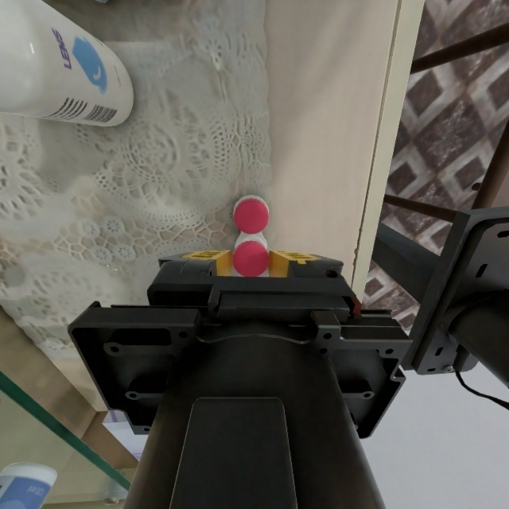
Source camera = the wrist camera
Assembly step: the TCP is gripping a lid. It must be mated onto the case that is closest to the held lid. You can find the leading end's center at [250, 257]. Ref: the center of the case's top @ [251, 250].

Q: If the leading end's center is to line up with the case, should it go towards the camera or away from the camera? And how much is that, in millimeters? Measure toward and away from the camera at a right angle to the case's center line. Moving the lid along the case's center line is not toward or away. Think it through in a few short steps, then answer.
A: Leading end at [250, 257], case at [251, 250]
Gap along the axis ≈ 22.1 mm
Pushed straight on, it lands at [250, 245]
Its miss has a component of 5.0 px towards the camera
Scale that way ≈ 1.0 px/mm
Offset = 5.0 / 1.0 = 5.0 mm
Final answer: away, 5.0 mm
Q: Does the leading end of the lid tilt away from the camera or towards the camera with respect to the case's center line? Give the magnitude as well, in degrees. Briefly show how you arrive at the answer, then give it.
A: Leading end at [250, 257]
10 mm back along its center line: [250, 262]
If it were straight, that would be at [250, 264]
The difference has a component of 1.6 px towards the camera
At about 1.15 px/mm, that's 1.6 / 1.15 = 1.4 mm
Its back end leans asin(1.4 / 10) = 8° that way, so its leading end points away from the camera
Final answer: away, 8°
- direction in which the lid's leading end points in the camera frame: [-0.03, -0.35, 0.94]
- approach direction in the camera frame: [-0.02, -0.48, 0.88]
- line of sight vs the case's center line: 27°
